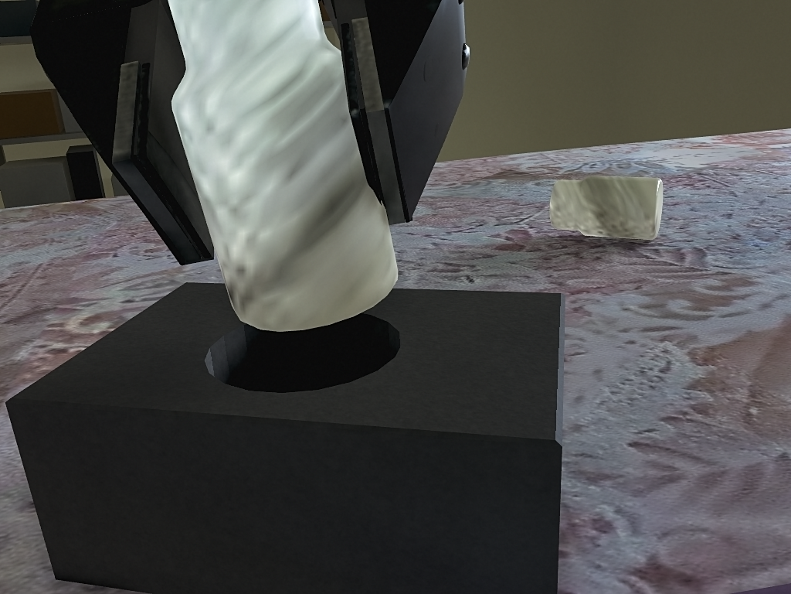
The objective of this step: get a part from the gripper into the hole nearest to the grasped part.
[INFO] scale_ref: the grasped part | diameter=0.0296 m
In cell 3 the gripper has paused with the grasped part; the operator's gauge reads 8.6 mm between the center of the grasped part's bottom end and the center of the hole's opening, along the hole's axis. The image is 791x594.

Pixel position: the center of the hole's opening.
x=304, y=345

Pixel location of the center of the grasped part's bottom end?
x=319, y=299

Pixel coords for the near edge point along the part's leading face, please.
x=323, y=331

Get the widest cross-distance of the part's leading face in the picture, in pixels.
163

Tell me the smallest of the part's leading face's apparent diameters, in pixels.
58

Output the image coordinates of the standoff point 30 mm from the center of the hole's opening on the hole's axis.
x=286, y=182

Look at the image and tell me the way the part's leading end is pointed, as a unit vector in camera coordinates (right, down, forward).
[0.19, 0.91, 0.37]

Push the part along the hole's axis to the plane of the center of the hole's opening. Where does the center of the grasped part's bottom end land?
x=323, y=342

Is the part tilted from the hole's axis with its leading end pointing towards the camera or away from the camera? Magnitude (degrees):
1 degree away

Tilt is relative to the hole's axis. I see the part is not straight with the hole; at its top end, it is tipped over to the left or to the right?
It is tipped to the left.

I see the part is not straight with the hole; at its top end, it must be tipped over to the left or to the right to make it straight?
It must be tipped to the right.
